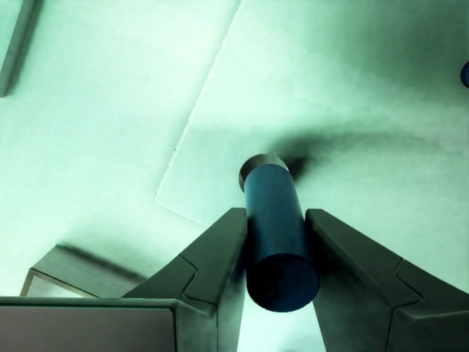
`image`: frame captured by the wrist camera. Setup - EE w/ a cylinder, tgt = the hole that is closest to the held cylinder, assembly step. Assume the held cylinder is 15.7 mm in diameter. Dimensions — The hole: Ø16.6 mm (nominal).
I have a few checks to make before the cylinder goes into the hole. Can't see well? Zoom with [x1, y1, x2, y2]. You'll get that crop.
[200, 120, 400, 320]
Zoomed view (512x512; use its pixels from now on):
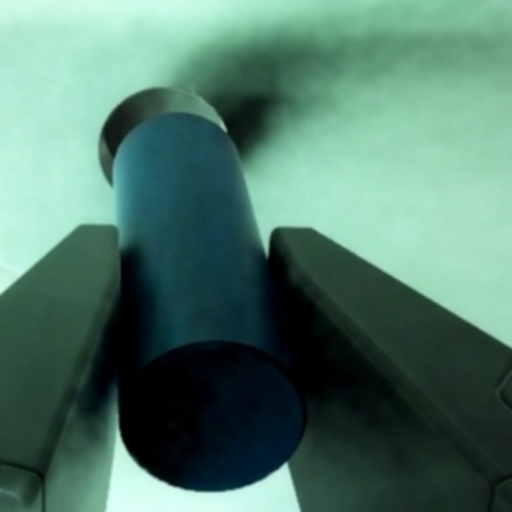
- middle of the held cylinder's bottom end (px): x=176, y=169
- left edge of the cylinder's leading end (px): x=113, y=169
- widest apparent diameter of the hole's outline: 129 px
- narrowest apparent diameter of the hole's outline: 123 px
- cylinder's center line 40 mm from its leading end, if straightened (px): x=192, y=291
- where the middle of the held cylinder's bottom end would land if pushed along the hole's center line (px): x=174, y=154

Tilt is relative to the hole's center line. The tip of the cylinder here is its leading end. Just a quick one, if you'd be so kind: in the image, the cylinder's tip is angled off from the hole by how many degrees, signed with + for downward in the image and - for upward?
-10°

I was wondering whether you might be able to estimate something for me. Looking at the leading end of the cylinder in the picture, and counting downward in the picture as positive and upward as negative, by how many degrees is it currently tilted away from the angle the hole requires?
-10°

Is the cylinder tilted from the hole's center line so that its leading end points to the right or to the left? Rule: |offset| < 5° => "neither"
neither
